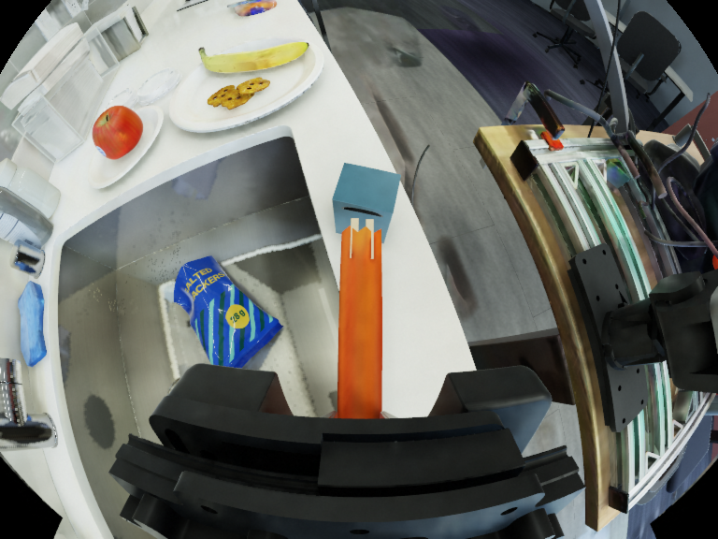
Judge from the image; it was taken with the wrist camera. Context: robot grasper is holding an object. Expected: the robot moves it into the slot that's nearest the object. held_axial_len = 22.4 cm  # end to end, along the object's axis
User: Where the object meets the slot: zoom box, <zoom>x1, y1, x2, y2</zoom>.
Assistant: <zoom>240, 150, 480, 390</zoom>
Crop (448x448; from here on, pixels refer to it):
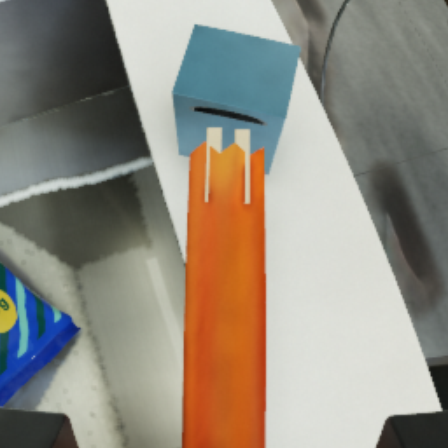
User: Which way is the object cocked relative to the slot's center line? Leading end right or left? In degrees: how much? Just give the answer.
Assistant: 12° left
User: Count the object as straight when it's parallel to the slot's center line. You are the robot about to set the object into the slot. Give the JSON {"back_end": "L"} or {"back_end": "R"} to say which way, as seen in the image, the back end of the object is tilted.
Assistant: {"back_end": "R"}
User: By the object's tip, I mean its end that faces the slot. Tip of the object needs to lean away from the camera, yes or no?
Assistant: No
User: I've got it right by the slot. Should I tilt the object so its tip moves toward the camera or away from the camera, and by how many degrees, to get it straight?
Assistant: Tip toward the camera, 2°
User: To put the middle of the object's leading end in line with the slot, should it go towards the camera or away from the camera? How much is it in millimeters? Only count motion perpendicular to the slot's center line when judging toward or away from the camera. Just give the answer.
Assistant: 8.9 mm away
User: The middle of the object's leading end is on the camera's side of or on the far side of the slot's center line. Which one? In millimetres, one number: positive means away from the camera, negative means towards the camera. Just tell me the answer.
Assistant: -8.9
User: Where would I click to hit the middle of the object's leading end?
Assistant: [228, 129]
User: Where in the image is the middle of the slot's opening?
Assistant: [228, 114]
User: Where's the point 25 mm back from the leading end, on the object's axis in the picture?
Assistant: [227, 196]
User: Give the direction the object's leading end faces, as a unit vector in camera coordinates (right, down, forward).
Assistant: [0.02, -0.95, 0.30]
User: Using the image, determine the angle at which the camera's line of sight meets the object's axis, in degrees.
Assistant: 62
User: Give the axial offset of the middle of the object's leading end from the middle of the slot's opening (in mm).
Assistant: 10.9
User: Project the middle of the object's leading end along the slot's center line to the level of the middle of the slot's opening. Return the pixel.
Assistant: [235, 104]
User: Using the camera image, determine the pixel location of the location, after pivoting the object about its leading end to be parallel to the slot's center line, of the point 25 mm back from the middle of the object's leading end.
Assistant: [211, 194]
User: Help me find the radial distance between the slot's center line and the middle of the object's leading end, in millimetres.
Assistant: 9.0
